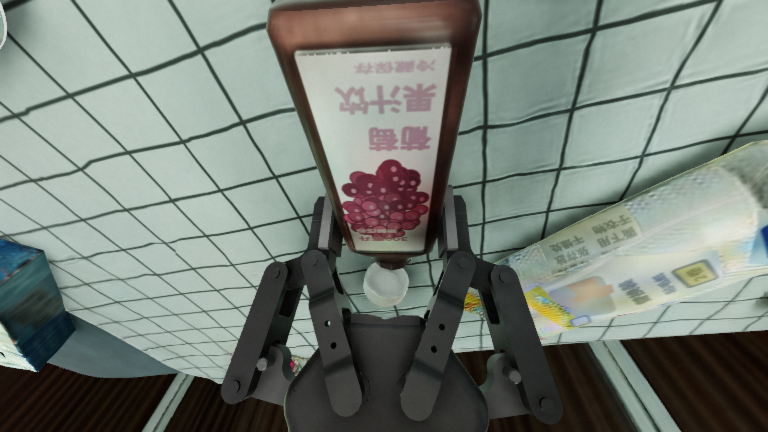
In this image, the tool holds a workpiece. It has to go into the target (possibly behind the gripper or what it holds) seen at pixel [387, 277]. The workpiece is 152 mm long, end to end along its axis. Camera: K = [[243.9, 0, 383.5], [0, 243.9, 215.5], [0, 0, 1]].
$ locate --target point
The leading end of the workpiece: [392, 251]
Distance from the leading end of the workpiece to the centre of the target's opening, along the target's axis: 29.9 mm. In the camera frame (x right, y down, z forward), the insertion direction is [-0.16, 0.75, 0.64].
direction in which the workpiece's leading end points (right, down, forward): [0.06, 0.60, 0.80]
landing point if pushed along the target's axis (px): [386, 274]
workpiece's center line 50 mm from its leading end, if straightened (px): [406, 199]

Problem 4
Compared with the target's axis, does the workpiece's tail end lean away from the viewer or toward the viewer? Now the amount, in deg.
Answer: toward, 16 deg

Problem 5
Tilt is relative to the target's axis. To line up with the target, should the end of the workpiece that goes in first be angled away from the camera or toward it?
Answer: toward

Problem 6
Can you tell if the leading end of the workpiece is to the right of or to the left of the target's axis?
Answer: left

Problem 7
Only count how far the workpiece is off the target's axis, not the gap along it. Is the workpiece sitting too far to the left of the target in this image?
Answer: Yes

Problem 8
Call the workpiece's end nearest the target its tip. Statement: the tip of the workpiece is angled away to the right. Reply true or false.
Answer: true
